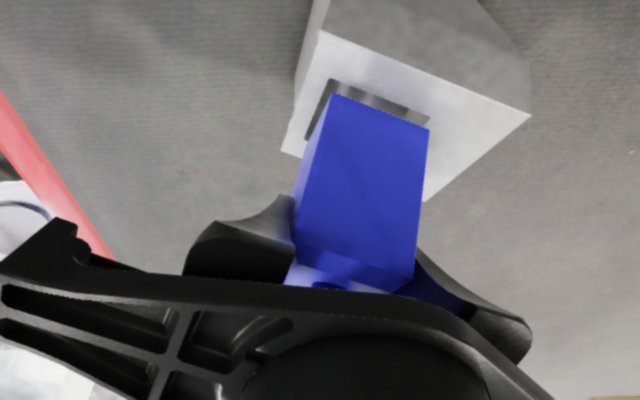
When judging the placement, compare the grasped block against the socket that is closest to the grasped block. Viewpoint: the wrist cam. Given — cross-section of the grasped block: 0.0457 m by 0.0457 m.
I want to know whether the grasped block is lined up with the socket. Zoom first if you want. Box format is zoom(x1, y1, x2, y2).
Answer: zoom(180, 0, 520, 340)
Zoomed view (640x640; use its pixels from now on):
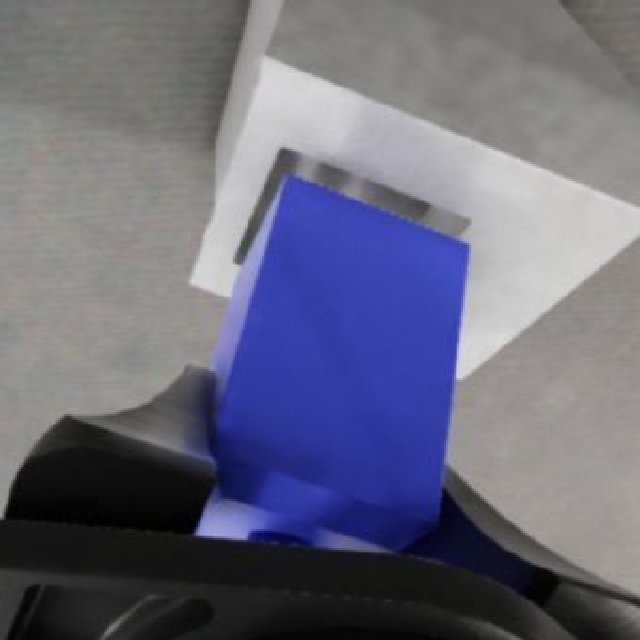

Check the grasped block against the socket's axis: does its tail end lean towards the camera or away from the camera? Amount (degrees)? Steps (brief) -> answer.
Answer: If it were straight, the grasped block would be seen about 51° from end-on
It's seen about 52° from end-on
Its tail end leans 52 - 51 = 1° away from the camera, so its leading end points towards the camera
Final answer: 1° away

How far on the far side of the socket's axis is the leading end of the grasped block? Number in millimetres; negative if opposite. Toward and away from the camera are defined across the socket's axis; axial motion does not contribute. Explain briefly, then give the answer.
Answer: Leading end at (344, 257), socket at (341, 243)
Gap along the axis ≈ 3.5 mm
Pushed straight in, it lands at (346, 246)
Its miss has a component of 1.9 px away from the camera
Scale that way ≈ 2.55 px/mm
Offset = 1.9 / 2.55 = 0.7 mm
Final answer: +0.7

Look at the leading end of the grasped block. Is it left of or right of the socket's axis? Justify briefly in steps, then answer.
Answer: Leading end at (344, 257), socket at (341, 243)
Gap along the axis ≈ 3.5 mm
Pushed straight in, it lands at (346, 246)
Its miss has a component of 6.2 px right
Scale that way ≈ 3.93 px/mm
Offset = 6.2 / 3.93 = 1.6 mm
Final answer: right

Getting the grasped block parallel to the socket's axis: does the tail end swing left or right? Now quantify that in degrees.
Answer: 0°

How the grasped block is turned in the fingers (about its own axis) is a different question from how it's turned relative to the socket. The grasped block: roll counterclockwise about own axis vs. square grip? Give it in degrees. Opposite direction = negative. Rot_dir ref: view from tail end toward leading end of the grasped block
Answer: -1

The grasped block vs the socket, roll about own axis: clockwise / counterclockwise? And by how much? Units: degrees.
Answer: 1° clockwise

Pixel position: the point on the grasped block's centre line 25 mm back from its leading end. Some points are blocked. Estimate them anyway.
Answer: (326, 340)

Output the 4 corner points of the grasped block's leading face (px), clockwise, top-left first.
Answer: (290, 167), (470, 238), (386, 327), (239, 273)
